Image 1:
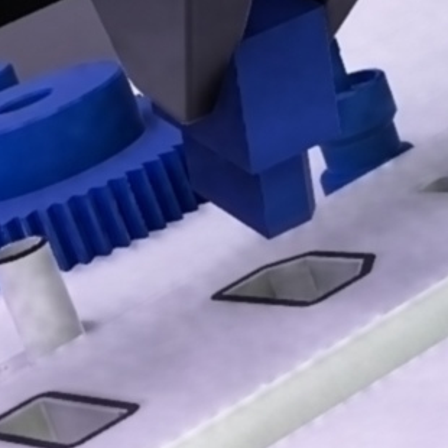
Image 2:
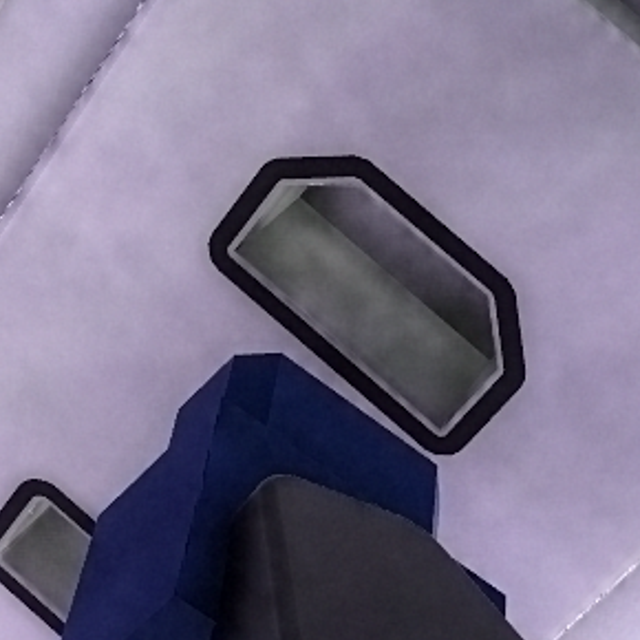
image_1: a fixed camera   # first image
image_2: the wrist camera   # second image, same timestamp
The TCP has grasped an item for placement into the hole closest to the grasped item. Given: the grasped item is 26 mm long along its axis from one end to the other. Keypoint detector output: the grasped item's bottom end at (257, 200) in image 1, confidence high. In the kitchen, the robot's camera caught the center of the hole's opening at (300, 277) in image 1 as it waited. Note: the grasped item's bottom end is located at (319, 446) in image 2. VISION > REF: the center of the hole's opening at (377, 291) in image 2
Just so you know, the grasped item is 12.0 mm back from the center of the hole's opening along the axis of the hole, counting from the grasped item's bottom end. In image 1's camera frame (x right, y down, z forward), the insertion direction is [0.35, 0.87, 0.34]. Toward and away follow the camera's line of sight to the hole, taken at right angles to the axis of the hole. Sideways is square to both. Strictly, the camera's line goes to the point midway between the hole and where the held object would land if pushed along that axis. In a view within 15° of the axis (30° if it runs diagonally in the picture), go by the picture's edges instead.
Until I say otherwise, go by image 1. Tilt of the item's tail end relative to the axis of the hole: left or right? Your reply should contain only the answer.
right
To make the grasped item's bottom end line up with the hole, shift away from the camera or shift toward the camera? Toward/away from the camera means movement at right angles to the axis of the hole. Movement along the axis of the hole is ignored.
away
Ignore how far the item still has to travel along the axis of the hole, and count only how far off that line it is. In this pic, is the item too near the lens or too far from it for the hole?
Too near
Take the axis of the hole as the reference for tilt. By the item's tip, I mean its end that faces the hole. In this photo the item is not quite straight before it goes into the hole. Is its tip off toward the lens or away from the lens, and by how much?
Away from the lens, 16°
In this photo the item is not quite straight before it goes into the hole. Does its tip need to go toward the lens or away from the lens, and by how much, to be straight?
Toward the lens, 16°
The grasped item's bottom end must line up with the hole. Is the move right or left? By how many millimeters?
right, 2 mm
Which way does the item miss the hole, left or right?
left
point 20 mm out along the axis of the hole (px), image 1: (243, 123)
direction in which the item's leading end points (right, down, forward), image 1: [0.14, 0.80, 0.59]
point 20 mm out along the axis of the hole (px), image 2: (259, 418)
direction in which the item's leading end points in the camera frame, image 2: [0.12, -0.55, 0.82]
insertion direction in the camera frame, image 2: [0.39, -0.37, 0.84]
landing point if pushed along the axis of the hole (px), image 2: (385, 369)
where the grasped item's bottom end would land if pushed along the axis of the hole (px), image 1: (292, 294)
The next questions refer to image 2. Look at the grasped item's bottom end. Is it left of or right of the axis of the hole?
right
